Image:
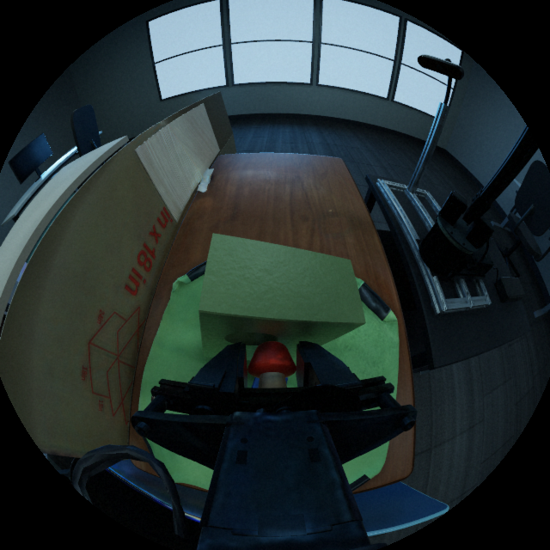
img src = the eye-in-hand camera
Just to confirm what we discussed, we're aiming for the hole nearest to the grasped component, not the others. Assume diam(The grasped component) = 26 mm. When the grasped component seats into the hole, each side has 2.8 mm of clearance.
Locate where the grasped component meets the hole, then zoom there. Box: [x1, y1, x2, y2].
[170, 290, 340, 460]
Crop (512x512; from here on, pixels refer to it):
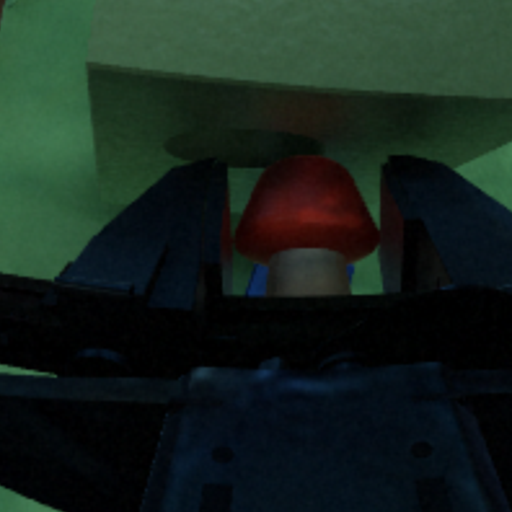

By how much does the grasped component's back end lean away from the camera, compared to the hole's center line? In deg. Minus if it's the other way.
-15

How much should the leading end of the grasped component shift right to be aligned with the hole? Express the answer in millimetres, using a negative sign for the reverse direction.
-12
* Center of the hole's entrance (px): [244, 151]
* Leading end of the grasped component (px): [304, 166]
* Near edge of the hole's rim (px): [240, 128]
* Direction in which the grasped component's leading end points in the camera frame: [-0.03, -0.68, 0.73]
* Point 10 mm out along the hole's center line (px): [244, 201]
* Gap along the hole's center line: 3 mm
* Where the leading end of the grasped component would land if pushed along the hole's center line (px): [304, 150]
